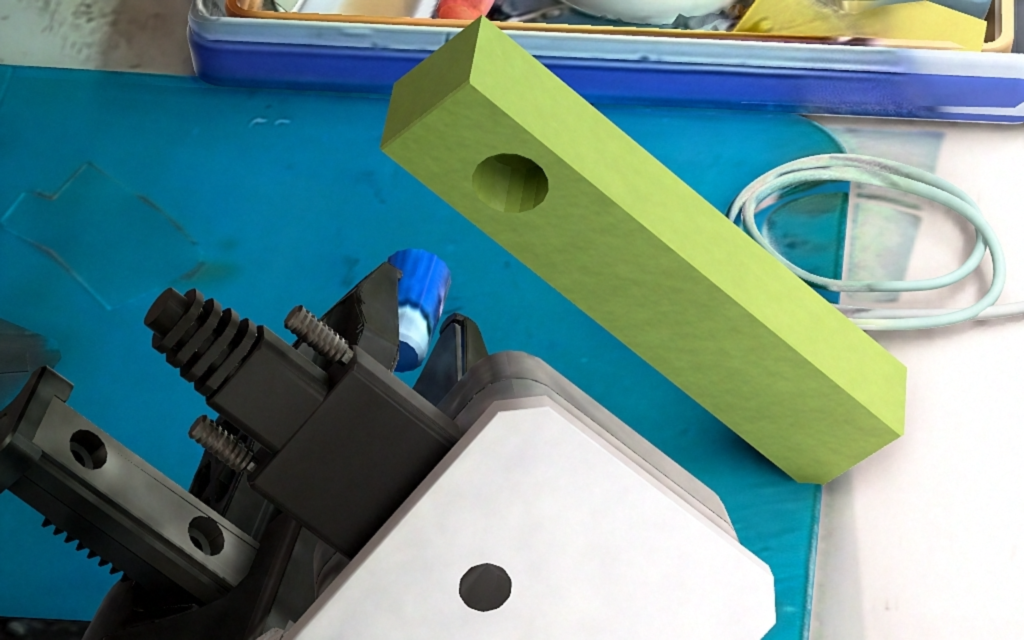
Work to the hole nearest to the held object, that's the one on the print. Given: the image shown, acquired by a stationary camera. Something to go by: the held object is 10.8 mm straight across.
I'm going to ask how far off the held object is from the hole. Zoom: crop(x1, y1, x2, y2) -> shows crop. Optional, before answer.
crop(190, 50, 610, 470)
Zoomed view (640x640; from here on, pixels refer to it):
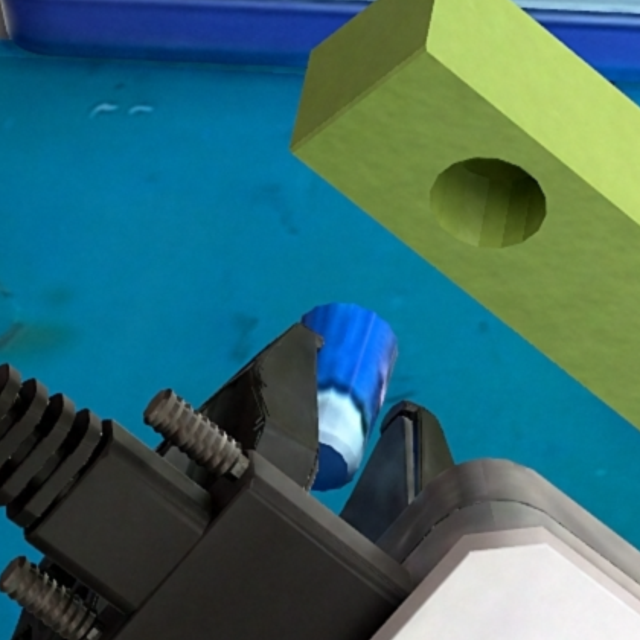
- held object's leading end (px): [347, 337]
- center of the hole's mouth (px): [488, 203]
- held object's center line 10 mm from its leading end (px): [329, 404]
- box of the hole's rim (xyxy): [430, 157, 546, 248]
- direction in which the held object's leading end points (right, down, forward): [0.16, -0.69, 0.70]
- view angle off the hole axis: 40 deg
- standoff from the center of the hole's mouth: 19.0 mm
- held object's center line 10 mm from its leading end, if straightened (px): [334, 401]
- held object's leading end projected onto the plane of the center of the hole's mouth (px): [370, 220]
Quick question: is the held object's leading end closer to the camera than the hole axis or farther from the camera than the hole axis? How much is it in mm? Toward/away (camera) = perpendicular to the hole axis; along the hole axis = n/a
5.5 mm farther
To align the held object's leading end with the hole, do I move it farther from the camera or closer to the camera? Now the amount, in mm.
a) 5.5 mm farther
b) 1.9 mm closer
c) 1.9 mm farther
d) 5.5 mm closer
d
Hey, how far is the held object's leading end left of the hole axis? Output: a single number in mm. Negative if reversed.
+11.9
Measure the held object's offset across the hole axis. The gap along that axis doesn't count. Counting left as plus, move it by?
-11.9 mm
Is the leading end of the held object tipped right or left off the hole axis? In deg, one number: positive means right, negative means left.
+3
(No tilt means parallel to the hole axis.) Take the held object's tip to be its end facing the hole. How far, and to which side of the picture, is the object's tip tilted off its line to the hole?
3° to the right
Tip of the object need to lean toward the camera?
No
